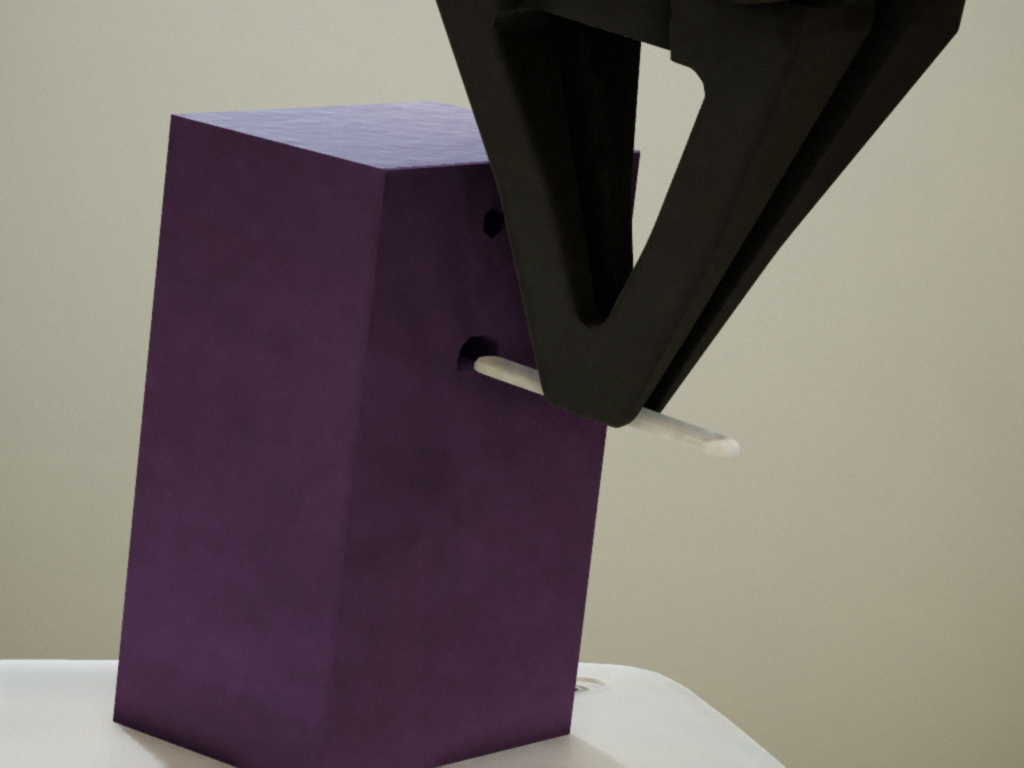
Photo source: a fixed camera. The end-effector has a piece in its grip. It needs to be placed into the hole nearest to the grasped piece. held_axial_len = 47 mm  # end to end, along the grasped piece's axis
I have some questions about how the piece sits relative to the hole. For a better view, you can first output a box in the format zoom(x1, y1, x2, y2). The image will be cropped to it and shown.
zoom(410, 270, 580, 440)
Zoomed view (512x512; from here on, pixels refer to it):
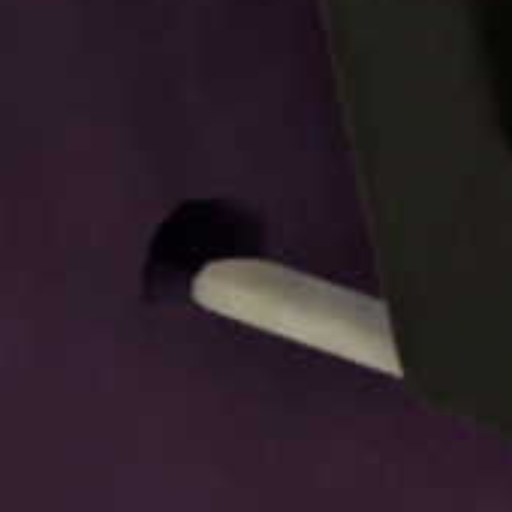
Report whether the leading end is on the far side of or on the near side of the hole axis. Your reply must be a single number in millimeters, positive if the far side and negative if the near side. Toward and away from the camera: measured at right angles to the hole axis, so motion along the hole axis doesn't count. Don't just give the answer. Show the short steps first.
Leading end at (205,269), hole at (207,248)
Gap along the axis ≈ 3.8 mm
Pushed straight in, it lands at (150,253)
Its miss has a component of 53.7 px to the near side
Scale that way ≈ 12.42 px/mm
Offset = 53.7 / 12.42 = 4.3 mm
Answer: -4.3
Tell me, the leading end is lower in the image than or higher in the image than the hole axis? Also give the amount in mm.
1.1 mm lower
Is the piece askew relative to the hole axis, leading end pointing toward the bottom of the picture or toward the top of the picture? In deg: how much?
3° up
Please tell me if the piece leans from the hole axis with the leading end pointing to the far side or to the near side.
near side
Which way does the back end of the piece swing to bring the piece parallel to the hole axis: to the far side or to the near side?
near side
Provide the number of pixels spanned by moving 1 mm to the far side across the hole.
12.3
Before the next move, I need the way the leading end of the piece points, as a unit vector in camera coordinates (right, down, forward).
[-0.82, -0.29, 0.50]
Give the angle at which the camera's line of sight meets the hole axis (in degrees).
51
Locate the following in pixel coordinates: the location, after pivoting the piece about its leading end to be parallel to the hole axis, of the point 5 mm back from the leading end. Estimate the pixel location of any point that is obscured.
(278,291)
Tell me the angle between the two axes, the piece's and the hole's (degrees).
9
